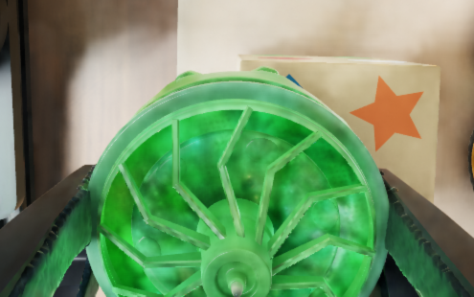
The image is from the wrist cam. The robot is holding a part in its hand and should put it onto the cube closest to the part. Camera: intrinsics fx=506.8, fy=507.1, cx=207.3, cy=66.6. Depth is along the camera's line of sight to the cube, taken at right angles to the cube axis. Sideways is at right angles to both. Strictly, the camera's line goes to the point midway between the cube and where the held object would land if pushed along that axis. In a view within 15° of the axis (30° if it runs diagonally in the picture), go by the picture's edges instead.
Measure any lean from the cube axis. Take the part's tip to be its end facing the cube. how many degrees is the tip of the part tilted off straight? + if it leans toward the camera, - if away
+8°
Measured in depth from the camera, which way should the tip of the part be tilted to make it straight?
Away from the camera
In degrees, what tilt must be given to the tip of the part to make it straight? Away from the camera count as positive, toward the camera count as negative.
+8°
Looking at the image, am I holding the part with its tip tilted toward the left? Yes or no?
No
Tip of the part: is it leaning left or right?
Right.
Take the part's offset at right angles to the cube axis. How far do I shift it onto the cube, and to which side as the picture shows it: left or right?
22.6 mm to the right
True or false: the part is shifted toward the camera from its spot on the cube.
True
